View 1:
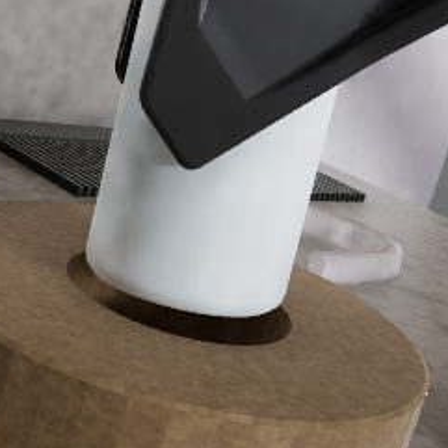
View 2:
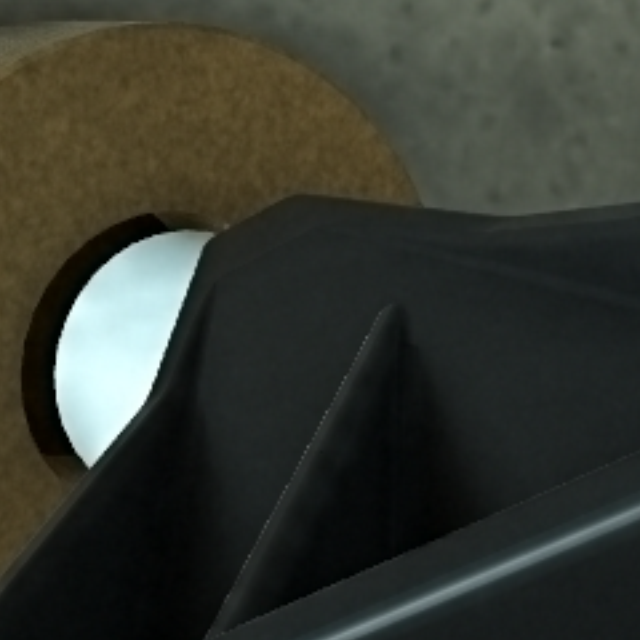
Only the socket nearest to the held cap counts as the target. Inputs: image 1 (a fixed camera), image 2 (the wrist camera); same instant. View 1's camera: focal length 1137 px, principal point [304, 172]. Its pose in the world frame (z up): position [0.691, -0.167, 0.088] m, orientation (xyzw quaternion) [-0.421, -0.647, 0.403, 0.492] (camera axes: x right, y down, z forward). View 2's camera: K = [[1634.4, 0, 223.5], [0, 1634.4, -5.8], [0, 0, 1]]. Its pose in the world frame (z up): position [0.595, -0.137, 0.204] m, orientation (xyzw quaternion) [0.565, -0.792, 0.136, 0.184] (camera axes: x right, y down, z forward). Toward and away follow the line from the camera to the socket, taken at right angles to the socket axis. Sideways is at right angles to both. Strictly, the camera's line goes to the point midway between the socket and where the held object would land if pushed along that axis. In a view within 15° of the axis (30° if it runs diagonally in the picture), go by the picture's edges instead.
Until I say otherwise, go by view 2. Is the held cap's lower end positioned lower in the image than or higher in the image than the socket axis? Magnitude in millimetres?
higher, 0.5 mm
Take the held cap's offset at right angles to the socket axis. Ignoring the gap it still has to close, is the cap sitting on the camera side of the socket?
Yes
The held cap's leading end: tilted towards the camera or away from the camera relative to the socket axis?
towards
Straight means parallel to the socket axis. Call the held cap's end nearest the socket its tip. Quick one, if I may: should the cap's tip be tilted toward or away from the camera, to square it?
Away
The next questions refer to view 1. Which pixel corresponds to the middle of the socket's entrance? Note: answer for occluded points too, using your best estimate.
[181, 293]
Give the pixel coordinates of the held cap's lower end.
[182, 285]
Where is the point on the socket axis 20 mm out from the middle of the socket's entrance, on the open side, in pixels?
[219, 167]
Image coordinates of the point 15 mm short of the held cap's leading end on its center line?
[206, 188]
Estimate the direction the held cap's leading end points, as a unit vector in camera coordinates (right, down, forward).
[-0.25, 0.96, 0.14]
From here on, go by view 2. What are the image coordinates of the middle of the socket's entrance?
[164, 362]
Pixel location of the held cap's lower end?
[168, 359]
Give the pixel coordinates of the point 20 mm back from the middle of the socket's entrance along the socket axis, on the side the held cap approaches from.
[244, 400]
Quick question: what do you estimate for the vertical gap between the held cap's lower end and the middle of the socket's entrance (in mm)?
1.6 mm
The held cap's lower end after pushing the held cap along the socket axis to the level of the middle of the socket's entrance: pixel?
[162, 356]
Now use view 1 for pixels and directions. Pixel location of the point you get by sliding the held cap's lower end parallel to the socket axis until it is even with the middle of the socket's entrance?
[179, 295]
